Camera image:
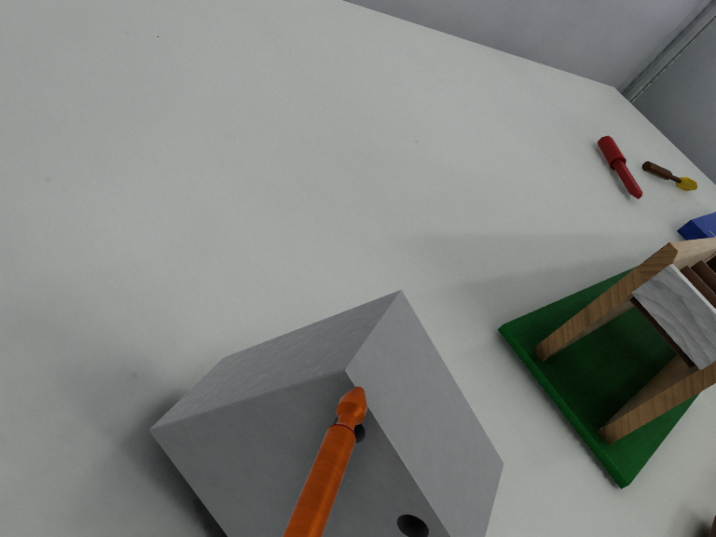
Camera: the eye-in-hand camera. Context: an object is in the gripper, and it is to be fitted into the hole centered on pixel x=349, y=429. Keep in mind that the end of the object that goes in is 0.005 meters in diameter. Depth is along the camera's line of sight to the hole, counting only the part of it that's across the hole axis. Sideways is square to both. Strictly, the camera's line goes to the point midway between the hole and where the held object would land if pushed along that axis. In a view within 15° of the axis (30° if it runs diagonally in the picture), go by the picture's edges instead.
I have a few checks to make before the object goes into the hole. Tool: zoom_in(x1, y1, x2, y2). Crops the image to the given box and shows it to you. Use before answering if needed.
zoom_in(170, 217, 490, 537)
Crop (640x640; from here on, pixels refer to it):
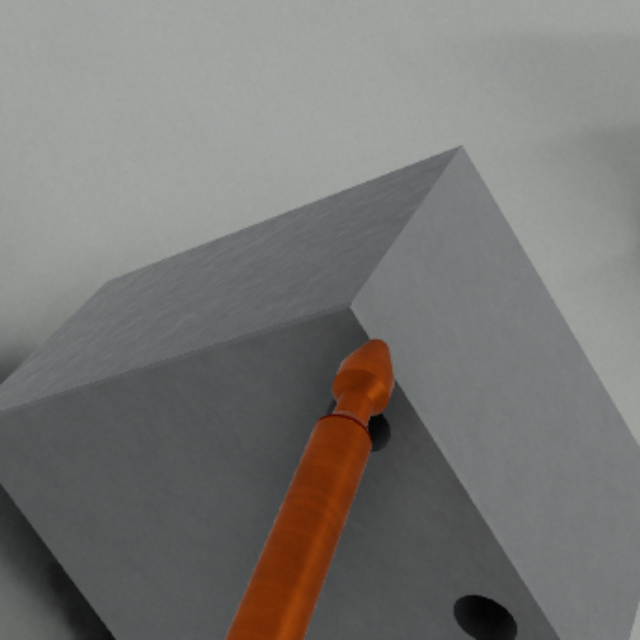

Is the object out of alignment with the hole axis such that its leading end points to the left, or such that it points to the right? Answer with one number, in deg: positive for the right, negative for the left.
-8

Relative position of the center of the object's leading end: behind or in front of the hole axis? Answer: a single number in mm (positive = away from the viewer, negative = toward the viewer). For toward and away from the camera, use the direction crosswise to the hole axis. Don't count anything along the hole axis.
-11.9

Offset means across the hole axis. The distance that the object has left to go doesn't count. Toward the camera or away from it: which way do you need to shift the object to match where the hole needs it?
Away
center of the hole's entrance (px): (357, 424)
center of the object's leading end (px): (378, 346)
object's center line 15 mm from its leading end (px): (330, 469)
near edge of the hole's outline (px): (371, 403)
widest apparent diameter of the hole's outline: 71 px
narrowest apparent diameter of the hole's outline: 48 px
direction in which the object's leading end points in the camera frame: [0.25, -0.47, 0.85]
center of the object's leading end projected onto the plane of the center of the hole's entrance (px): (385, 335)
